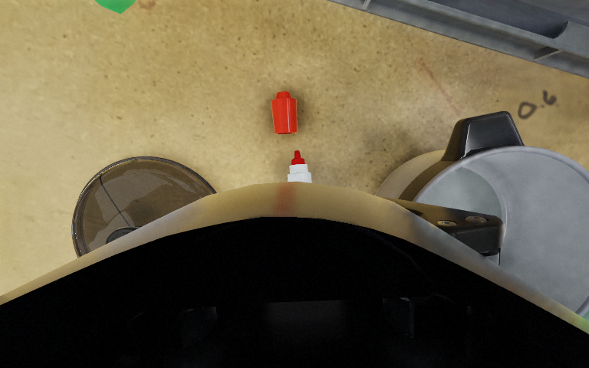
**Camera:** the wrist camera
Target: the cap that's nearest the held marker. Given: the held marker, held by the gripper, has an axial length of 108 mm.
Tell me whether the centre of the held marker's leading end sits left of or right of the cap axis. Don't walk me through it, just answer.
right
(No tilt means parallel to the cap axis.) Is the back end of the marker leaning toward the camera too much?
Yes
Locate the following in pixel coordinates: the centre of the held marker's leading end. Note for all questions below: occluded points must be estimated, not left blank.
(296, 150)
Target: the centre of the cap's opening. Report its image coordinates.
(286, 133)
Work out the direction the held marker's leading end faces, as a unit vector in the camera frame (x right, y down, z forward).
[-0.09, -1.00, 0.00]
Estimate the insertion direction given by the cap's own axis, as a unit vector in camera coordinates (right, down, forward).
[-0.07, -0.99, -0.15]
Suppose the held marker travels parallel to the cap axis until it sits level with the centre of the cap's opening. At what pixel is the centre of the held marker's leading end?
(295, 131)
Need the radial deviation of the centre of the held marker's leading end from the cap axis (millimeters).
10.3
